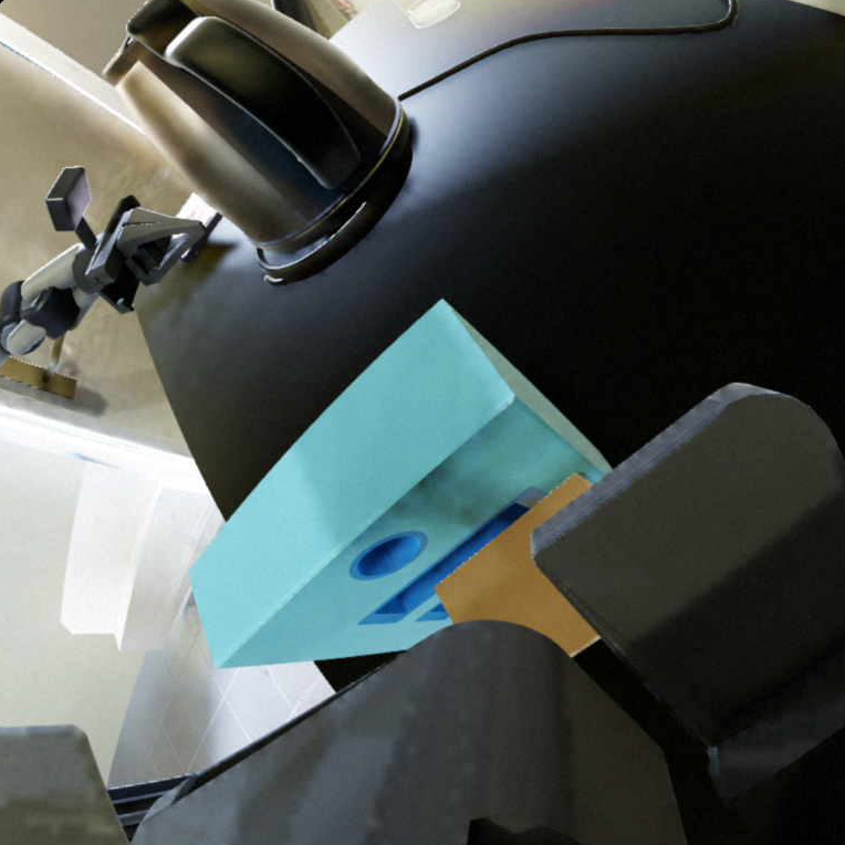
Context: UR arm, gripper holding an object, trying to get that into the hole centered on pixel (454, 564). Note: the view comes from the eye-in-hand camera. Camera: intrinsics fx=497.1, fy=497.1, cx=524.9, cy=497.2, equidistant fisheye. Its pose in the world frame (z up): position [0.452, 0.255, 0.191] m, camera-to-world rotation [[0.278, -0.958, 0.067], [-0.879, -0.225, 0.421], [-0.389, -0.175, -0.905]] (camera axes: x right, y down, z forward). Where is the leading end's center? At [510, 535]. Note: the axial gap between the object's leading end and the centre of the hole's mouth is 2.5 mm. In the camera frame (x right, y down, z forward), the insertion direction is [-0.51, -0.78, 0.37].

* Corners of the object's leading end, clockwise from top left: [431, 587], [574, 471], [590, 481], [457, 587]
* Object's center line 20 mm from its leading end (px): [552, 600]
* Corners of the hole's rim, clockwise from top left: [373, 614], [514, 502], [538, 511], [406, 613]
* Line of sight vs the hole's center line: 70.7 degrees
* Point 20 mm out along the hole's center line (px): [490, 629]
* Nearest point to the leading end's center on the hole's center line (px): [458, 572]
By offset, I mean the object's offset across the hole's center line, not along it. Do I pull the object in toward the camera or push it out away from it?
Push it out away from the camera, 4.7 mm.
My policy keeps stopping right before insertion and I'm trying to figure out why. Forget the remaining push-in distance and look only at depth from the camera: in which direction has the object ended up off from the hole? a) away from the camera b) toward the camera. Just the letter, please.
b
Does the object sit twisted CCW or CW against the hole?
It sits twisted 1.8° CCW.
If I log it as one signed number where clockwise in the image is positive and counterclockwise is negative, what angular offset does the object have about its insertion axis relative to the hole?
-1.8°
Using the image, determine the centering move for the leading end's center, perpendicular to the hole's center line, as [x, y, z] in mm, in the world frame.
[-13.3, 10.8, 1.7]
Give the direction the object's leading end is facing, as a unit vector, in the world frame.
[0.62, 0.78, 0.00]
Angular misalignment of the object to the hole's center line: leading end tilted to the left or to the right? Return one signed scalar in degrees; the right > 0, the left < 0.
-0.5
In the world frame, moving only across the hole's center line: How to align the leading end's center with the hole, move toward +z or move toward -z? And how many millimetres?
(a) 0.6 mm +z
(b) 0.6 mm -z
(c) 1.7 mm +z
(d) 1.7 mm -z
c
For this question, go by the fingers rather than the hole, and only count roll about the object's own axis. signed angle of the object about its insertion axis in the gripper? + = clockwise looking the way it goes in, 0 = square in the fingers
-2.3°
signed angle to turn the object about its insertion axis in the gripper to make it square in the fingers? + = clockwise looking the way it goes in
+2.3°
